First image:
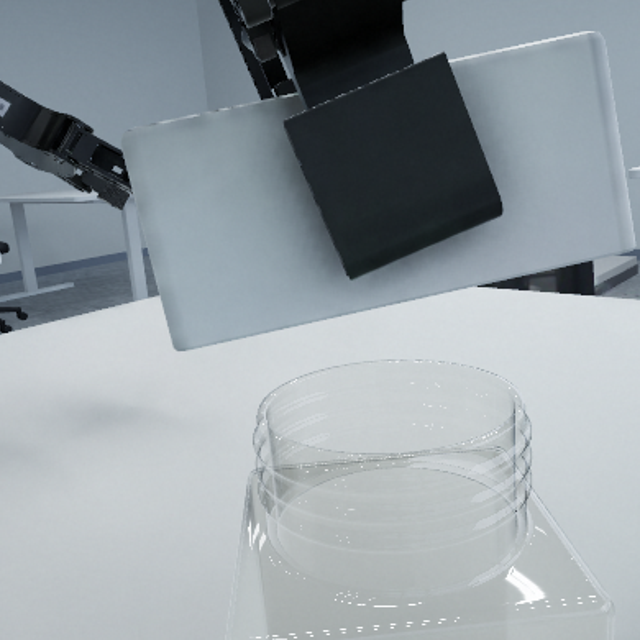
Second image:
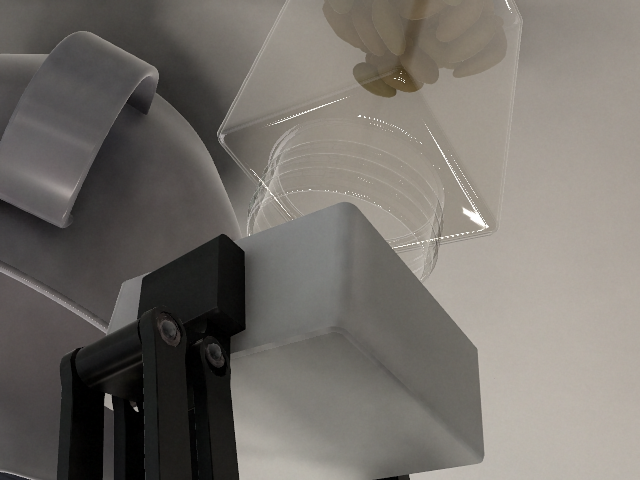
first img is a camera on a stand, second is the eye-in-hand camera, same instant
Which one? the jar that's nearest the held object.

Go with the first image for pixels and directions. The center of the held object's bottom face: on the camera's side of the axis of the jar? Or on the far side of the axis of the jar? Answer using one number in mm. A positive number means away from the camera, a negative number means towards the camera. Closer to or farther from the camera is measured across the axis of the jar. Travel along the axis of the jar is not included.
-4.4

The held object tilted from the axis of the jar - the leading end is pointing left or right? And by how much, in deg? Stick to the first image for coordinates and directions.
right, 8.5 deg

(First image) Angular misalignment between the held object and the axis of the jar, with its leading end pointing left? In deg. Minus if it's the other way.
-8.5

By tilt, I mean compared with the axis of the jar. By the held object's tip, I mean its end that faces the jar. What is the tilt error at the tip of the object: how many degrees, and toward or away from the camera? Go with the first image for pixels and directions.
4.2° toward the camera

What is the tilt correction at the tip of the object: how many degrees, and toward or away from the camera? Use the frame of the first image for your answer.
4.2° away from the camera
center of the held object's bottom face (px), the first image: (381, 278)
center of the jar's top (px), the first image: (388, 399)
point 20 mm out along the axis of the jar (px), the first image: (382, 285)
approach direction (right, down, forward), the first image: [0.07, 0.97, 0.23]
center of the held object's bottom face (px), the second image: (304, 318)
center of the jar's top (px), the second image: (336, 254)
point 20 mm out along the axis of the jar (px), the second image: (315, 322)
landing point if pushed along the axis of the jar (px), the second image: (328, 242)
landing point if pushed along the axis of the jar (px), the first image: (389, 408)

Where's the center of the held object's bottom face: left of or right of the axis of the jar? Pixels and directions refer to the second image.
left

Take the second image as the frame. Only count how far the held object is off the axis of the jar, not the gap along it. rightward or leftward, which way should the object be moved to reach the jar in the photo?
rightward
